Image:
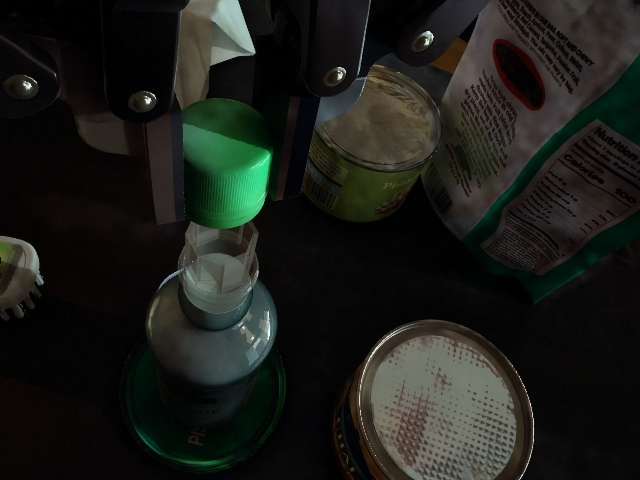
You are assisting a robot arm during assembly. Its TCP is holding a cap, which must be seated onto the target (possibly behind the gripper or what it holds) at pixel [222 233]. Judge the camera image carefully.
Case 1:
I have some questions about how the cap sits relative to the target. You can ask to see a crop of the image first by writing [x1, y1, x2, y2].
[120, 110, 310, 300]
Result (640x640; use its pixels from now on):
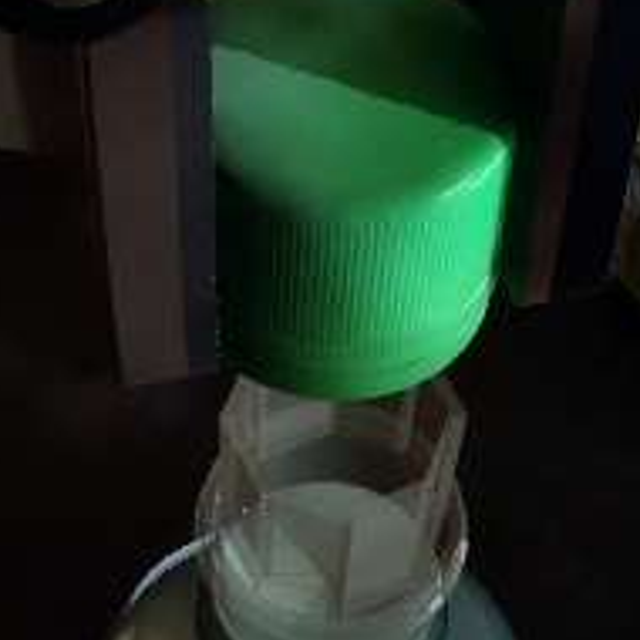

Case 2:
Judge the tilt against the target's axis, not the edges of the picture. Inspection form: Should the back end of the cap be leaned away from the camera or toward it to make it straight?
The back end should be leaned 4° toward the camera.

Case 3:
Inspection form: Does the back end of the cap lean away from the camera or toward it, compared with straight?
The back end leans 4° away from the camera.

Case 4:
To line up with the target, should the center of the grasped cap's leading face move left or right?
Right

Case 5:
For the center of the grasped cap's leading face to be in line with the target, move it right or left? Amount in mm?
Right, 2.0 mm

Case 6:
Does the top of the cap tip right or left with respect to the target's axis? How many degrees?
Left, 1°

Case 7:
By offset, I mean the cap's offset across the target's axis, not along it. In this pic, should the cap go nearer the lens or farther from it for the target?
Nearer

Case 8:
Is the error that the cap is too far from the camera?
Yes

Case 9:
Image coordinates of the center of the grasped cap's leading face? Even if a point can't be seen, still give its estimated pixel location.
(334, 274)

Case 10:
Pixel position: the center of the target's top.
(345, 416)

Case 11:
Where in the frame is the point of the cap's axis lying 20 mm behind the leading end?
(343, 102)

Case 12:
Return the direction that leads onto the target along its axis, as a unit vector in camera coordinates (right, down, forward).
[-0.20, 0.49, 0.85]

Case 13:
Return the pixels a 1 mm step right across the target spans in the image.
12.0

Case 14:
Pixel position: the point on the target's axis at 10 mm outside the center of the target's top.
(352, 354)

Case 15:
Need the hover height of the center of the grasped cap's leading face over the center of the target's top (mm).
12.5 mm

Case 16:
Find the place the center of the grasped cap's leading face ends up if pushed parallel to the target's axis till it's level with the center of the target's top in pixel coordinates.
(327, 356)

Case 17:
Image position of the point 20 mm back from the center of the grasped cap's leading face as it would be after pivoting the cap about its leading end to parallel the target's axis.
(348, 116)
